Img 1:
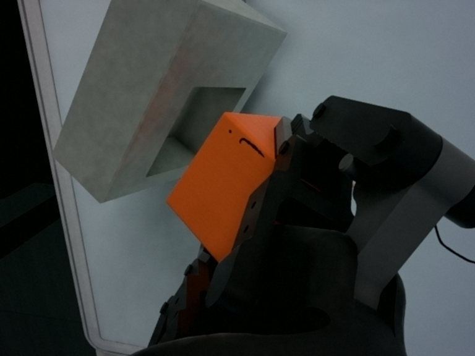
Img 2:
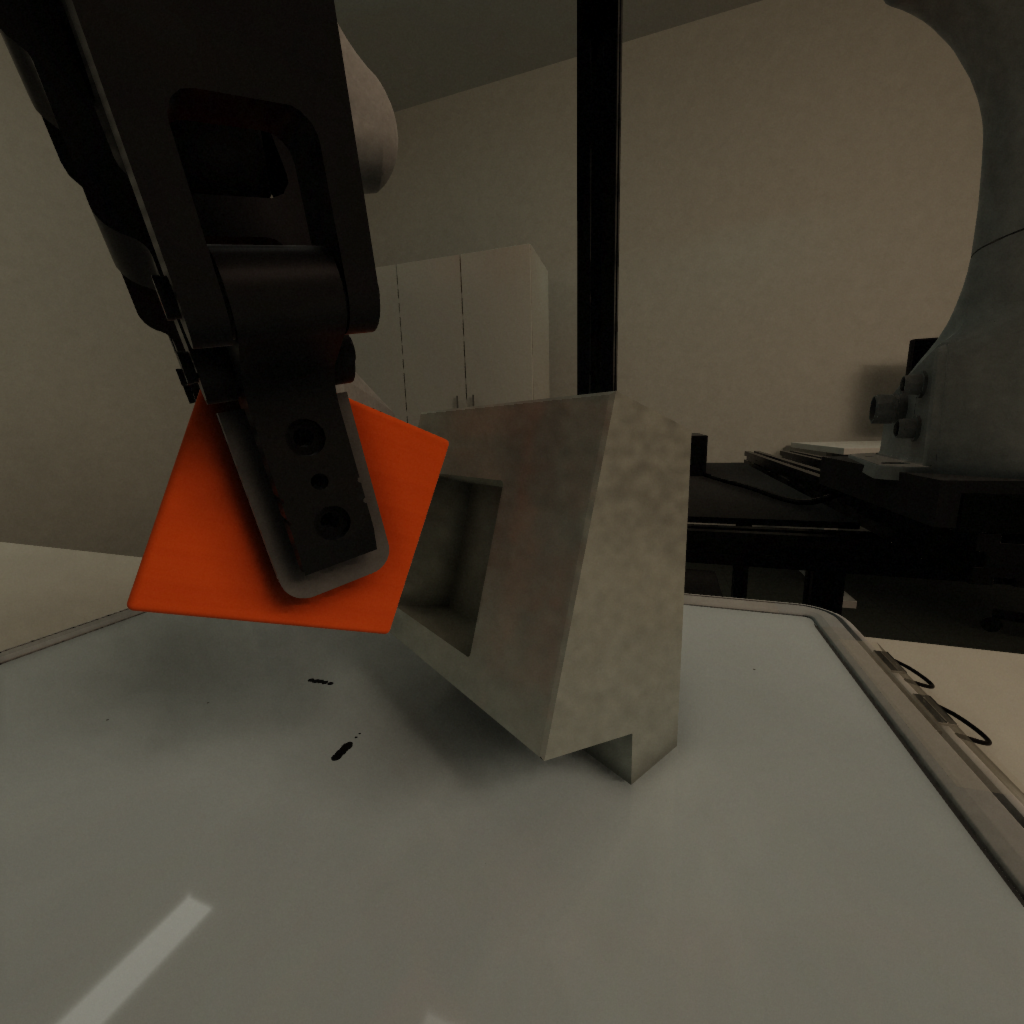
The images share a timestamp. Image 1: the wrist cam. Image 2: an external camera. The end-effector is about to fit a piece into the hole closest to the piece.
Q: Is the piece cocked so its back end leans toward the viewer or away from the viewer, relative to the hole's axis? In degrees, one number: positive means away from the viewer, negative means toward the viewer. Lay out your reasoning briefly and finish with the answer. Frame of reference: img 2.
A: If it were straight, the piece would be seen about 66° from end-on
It's seen about 68° from end-on
Its back end leans 68 - 66 = 2° away from the viewer, so its leading end points toward the viewer
So: 2
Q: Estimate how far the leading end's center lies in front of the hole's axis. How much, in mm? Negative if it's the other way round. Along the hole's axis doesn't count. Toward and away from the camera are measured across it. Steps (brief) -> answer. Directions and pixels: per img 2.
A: Img 2: leading end at [385, 520], hole at [441, 551]
Img 1: leading end at [224, 156], hole at [198, 130]
Let g be the gap along the axis, d the offset away from img 2's camera, and s the offset downward in img 2
s ≈ -7.5 mm
In img 2 it looks 17.1 mm out along the axis: 0.86 g + 0.52 d + 0.02 s = 17.1
In img 1 it looks 1.4 mm across the axis (down is positive): 0.85 d - 0.52 s = 1.4
Solving: g = 21.8 mm, d = -2.9 mm
So: 2.9
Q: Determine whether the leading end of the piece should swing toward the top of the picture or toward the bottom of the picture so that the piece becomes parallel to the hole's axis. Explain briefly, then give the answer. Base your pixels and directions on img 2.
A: Leading end at [385, 520]
50 mm back along its center line: [175, 465]
If it were straight, that would be at [168, 491]
The difference has a component of 26.6 px toward the top of the picture
At about 4.56 px/mm, that's 26.6 / 4.56 = 5.8 mm
Its back end leans asin(5.8 / 50) = 7° that way, so its leading end points toward the bottom of the picture
So: up
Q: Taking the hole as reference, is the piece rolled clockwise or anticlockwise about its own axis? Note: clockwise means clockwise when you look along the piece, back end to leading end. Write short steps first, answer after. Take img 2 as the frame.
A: Across its leading end, its midline runs from [358, 603] to [411, 439]
Matched to the hole, that would run from [359, 604] to [410, 439]
So it's rolled about 2° clockwise
So: clockwise
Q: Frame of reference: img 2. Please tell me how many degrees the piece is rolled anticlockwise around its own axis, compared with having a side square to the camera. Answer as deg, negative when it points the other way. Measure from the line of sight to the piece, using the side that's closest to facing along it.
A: -4
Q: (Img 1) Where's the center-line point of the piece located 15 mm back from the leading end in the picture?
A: [246, 177]
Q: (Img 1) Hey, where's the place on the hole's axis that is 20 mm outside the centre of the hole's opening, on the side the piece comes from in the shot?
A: [227, 154]
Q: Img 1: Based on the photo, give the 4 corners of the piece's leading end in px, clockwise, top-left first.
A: [223, 110], [279, 116], [225, 188], [163, 201]
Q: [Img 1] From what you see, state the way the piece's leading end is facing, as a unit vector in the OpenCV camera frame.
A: [-0.66, -0.67, 0.33]
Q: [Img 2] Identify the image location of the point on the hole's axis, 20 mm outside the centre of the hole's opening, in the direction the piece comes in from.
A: [383, 546]
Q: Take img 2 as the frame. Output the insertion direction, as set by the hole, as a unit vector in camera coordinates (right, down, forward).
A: [0.76, 0.14, 0.64]
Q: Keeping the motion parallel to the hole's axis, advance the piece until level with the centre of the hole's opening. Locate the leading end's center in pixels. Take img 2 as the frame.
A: [449, 529]
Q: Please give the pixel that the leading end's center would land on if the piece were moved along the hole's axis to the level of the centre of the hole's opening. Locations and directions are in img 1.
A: [191, 128]
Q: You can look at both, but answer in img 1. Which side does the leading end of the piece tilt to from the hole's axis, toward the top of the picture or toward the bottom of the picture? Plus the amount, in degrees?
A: 5 degrees up
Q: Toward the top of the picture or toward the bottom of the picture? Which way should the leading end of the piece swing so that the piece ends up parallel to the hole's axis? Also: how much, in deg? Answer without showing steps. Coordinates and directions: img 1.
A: 5 degrees down
